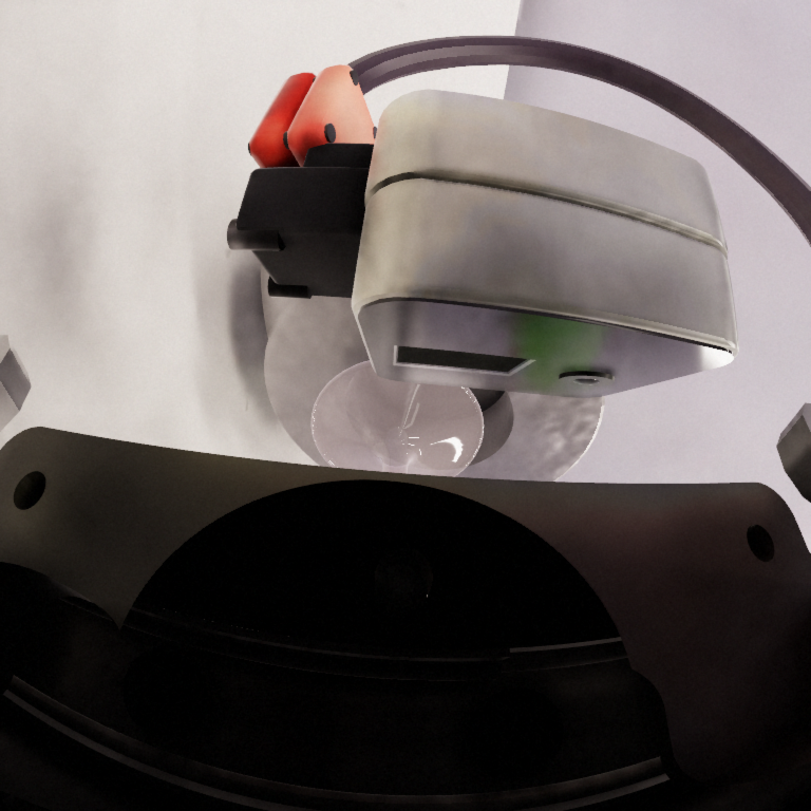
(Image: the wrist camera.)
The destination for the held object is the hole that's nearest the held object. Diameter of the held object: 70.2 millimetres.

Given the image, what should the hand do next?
Tilt the held object's tail end 7.3 degrees left and 8.7 degrees to the far side, pivoting on its leading end. Move the held object 11.3 mm right and 1.6 mm to the near side. Then guide it straight in.
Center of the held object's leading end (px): (397, 430)
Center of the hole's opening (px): (427, 418)
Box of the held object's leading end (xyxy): [312, 356, 482, 486]
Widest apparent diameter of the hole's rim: 170 px
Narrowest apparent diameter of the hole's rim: 118 px
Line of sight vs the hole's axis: 46.7 degrees
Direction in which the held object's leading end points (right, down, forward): [0.02, -0.60, 0.80]
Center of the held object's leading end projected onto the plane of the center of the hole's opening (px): (400, 414)
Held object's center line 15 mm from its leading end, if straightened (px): (390, 458)
